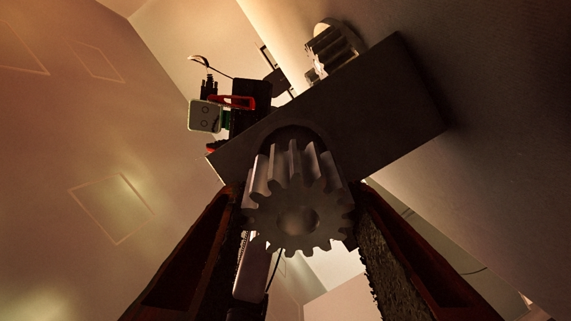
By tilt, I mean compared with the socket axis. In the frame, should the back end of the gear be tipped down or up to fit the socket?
up
